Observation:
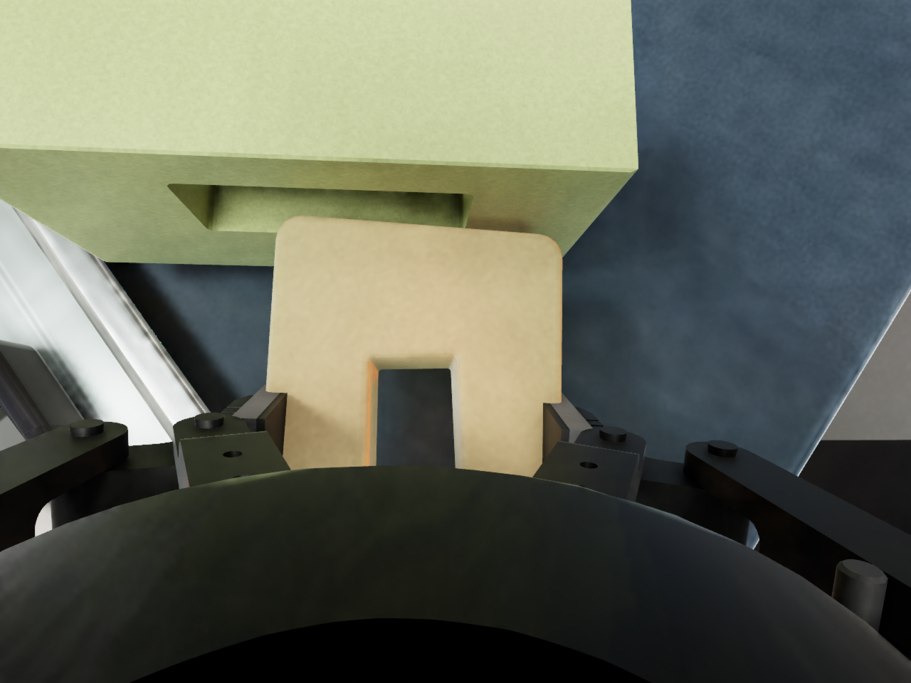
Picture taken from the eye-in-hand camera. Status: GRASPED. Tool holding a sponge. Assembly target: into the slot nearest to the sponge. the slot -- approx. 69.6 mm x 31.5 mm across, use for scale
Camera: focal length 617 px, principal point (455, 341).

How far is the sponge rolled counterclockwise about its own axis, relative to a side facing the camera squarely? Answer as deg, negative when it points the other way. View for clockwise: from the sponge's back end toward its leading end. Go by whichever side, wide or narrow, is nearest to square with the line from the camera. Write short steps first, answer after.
Across its leading end, its midline runs from (298, 232) to (543, 251)
Square to the camera, that would run from (298, 231) to (543, 252)
So it's rolled about 1° counterclockwise
Answer: 1
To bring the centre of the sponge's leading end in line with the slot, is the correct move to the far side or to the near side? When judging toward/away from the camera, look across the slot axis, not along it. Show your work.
Leading end at (422, 242), slot at (330, 213)
Gap along the axis ≈ 5.7 mm
Pushed straight in, it lands at (422, 221)
Its miss has a component of 2.6 px to the far side
Scale that way ≈ 1.38 px/mm
Offset = 2.6 / 1.38 = 1.9 mm
Answer: Near side
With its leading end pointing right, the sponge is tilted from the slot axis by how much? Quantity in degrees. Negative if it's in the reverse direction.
3
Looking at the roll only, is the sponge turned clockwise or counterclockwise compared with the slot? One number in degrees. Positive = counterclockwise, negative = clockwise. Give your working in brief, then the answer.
Across its leading end, its midline runs from (298, 232) to (543, 251)
Matched to the slot, that would run from (298, 231) to (543, 252)
So it's rolled about 1° counterclockwise
Answer: 1
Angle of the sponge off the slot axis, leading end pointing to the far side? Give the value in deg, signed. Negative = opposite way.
-1
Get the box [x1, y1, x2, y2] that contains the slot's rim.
[164, 183, 474, 238]
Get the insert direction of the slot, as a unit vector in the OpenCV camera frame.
[0.00, -0.99, 0.16]
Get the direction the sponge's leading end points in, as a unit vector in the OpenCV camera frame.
[0.06, -0.99, 0.15]
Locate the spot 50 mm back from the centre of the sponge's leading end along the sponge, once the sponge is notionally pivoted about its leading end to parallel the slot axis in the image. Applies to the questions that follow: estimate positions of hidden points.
(419, 437)
